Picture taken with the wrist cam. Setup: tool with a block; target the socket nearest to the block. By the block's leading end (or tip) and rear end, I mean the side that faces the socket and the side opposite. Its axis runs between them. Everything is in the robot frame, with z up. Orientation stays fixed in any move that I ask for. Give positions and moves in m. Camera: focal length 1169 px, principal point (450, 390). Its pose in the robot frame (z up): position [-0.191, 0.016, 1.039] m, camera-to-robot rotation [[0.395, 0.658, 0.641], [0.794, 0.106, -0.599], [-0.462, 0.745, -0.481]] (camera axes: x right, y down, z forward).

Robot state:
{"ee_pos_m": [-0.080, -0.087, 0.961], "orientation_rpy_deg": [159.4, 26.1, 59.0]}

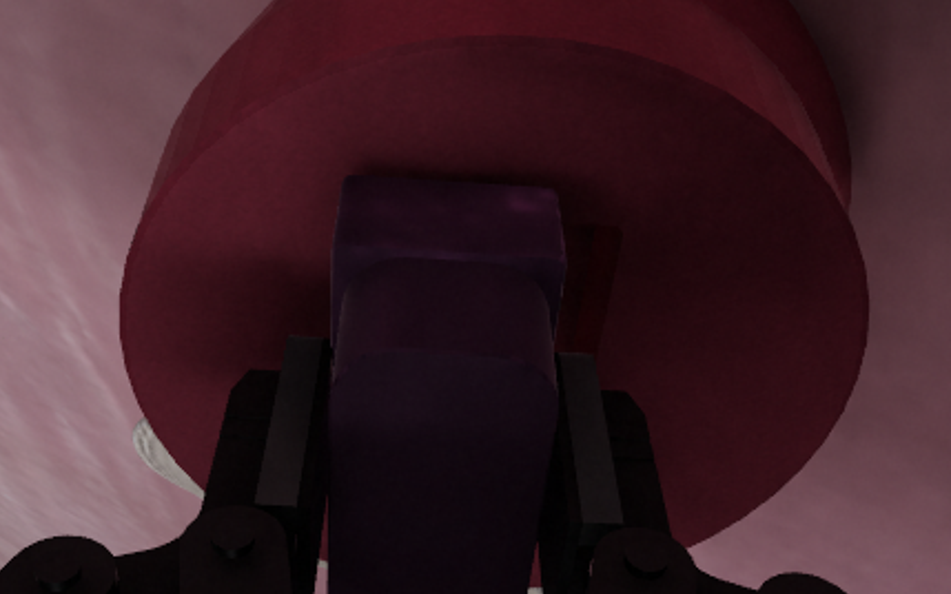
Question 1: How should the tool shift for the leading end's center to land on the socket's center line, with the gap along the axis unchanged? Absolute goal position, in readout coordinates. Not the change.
[-0.066, -0.084, 0.959]
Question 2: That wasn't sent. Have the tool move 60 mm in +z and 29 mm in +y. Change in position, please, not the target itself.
[0.000, 0.029, 0.060]
